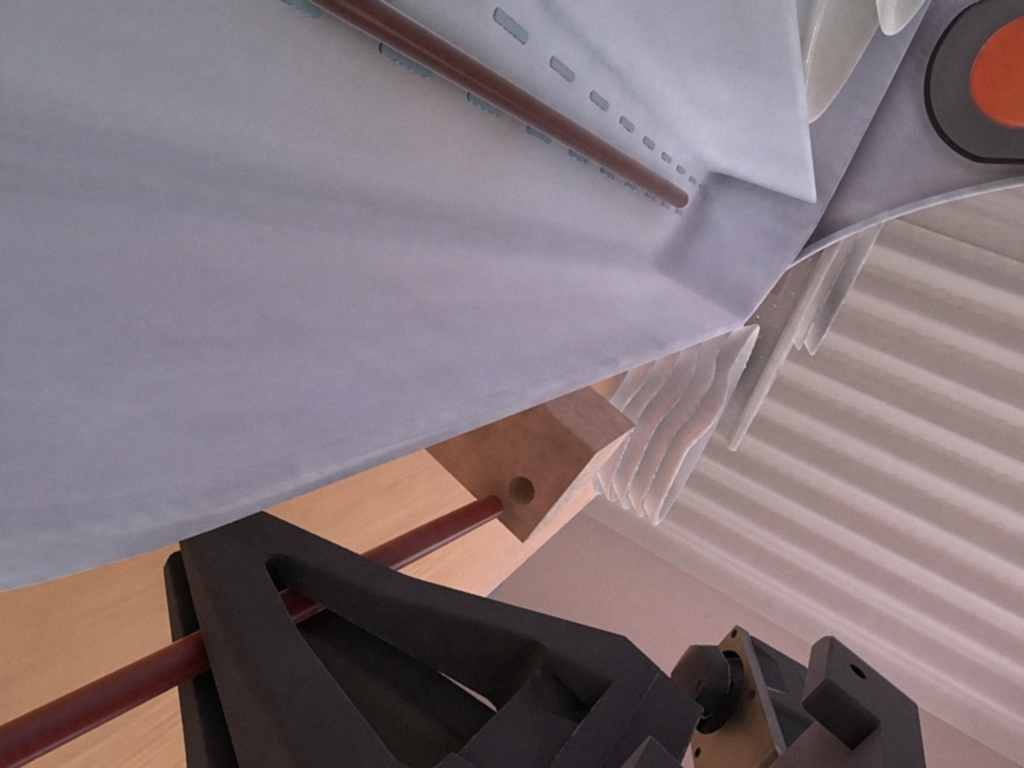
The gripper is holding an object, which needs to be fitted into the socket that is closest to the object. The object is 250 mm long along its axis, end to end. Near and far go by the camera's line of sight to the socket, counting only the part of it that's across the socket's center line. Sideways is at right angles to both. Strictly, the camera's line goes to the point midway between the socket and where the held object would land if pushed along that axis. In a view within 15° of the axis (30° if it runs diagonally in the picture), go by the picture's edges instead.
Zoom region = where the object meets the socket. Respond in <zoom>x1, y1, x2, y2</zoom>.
<zoom>420, 430, 570, 580</zoom>
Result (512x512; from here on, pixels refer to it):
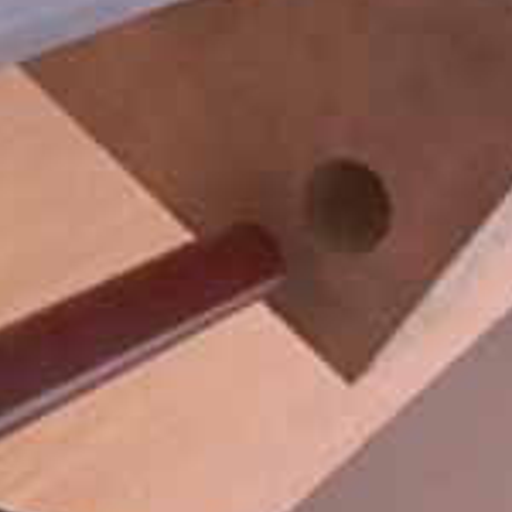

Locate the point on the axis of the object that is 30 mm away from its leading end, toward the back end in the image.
(37,363)

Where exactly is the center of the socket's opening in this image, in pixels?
(346,207)

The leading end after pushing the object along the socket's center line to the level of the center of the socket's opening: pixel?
(261,250)

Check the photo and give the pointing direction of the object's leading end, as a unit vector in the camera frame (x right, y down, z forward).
[0.46, -0.08, 0.89]

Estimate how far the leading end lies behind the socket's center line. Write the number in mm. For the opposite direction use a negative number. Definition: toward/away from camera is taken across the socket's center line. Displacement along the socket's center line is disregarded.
8.9

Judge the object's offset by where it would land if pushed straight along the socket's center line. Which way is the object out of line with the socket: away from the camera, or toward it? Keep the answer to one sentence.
It is out of line away from the camera.

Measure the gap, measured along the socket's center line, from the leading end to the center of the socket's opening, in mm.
2.4 mm

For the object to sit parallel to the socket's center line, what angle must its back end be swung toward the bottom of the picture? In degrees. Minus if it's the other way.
3

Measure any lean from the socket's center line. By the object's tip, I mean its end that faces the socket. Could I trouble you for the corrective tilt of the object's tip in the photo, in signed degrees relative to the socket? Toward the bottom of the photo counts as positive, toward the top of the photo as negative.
-3°

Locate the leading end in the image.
(247,259)

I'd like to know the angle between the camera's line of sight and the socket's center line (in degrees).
30 deg

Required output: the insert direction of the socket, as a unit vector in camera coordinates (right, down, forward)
[0.43, -0.13, 0.89]
